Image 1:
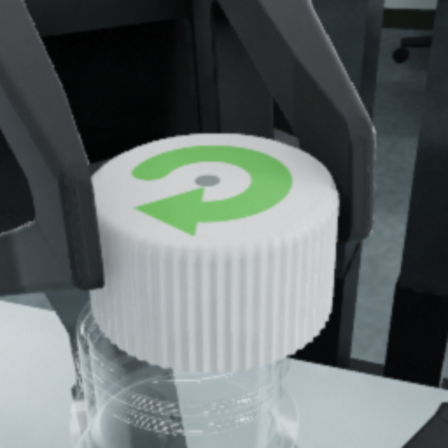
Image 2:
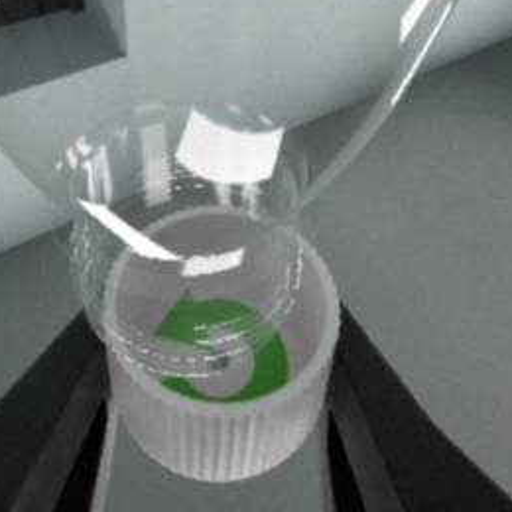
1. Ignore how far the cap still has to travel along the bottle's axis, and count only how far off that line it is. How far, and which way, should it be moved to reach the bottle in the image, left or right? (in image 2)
4.5 mm left
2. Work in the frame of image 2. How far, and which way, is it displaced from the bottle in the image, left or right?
4.5 mm right
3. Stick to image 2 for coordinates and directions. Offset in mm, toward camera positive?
1.1 mm
